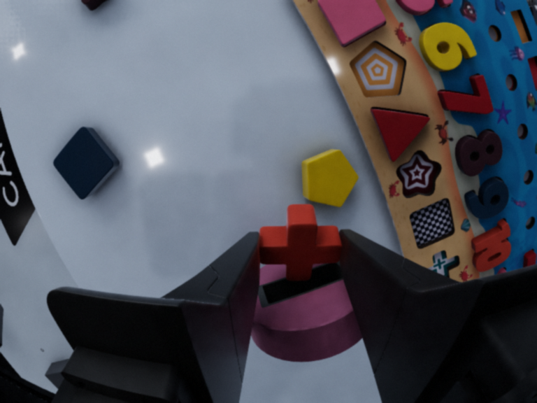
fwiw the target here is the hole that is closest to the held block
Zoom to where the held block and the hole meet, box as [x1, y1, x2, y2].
[180, 180, 340, 340]
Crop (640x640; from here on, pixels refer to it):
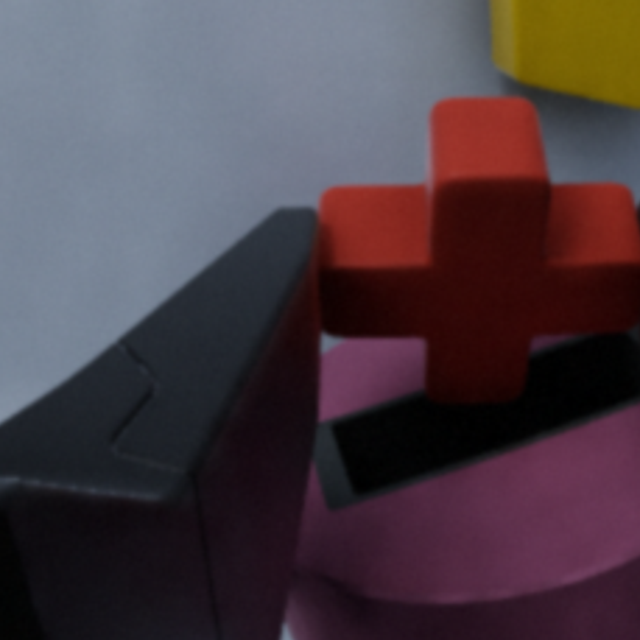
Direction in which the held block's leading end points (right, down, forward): [0.02, 0.81, 0.59]
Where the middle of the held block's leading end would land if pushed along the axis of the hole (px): (477, 391)
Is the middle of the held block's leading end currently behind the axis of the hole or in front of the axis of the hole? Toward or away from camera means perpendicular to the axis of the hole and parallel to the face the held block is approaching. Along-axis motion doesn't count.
Behind
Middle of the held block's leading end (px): (470, 363)
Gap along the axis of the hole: 3.8 mm
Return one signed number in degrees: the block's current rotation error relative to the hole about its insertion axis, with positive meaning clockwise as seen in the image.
14.8
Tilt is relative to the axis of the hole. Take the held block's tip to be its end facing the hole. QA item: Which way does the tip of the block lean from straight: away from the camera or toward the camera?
The tip leans 21.3° away from the camera.
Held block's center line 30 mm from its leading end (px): (487, 158)
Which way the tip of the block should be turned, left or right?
It should be turned to the right.
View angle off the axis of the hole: 57.1 degrees
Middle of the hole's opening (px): (498, 406)
